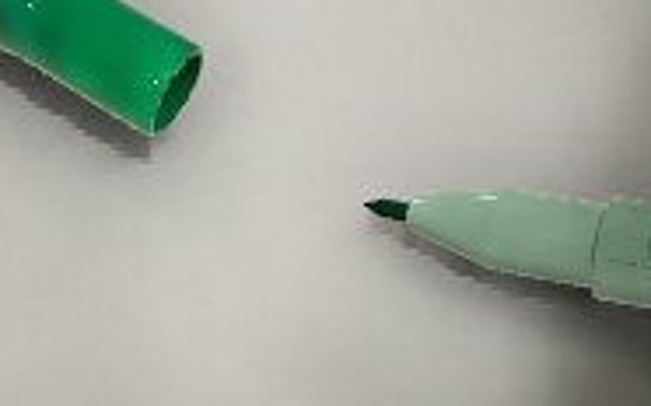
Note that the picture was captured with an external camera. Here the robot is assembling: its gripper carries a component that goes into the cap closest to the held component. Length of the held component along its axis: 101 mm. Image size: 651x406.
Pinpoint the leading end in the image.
[361, 204]
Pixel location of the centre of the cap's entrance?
[177, 92]
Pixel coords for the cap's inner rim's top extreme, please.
[199, 53]
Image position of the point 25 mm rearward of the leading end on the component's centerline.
[605, 247]
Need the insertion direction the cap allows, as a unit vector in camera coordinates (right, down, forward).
[-0.83, -0.48, 0.30]
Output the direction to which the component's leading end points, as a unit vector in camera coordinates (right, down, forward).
[-0.95, -0.16, 0.29]
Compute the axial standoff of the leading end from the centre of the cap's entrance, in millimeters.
20.9 mm
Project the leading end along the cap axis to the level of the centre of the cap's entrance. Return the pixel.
[185, 102]
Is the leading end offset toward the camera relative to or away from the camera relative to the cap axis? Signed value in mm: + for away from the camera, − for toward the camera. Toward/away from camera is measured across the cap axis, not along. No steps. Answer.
5.1
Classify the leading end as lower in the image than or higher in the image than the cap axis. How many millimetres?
Lower, 0.4 mm
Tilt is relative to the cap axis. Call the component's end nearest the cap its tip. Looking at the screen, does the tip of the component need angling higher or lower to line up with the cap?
Higher
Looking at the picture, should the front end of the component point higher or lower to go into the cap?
higher
